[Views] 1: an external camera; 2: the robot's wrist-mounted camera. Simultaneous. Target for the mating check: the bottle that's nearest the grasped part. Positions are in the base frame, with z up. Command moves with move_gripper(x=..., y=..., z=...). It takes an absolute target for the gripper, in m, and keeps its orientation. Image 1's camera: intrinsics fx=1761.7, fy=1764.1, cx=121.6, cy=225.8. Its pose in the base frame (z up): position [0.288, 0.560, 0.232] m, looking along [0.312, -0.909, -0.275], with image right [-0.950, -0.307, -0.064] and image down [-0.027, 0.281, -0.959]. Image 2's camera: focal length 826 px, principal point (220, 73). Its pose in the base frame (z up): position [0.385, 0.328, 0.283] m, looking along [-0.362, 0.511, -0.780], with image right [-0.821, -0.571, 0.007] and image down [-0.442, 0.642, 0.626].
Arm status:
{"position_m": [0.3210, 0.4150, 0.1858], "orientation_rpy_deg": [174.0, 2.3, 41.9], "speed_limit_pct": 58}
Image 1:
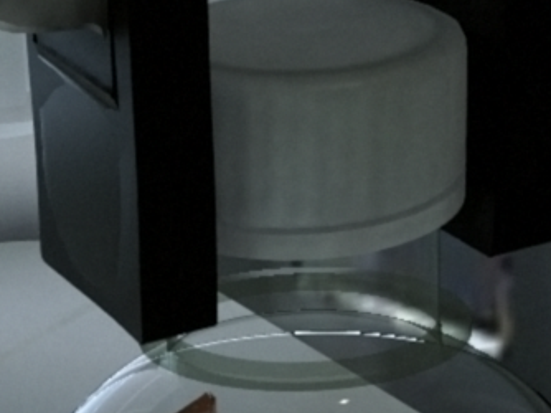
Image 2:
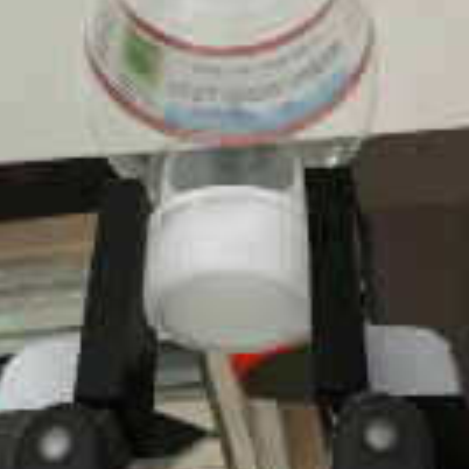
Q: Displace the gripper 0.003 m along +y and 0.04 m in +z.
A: move_gripper(x=0.3210, y=0.4180, z=0.2258)
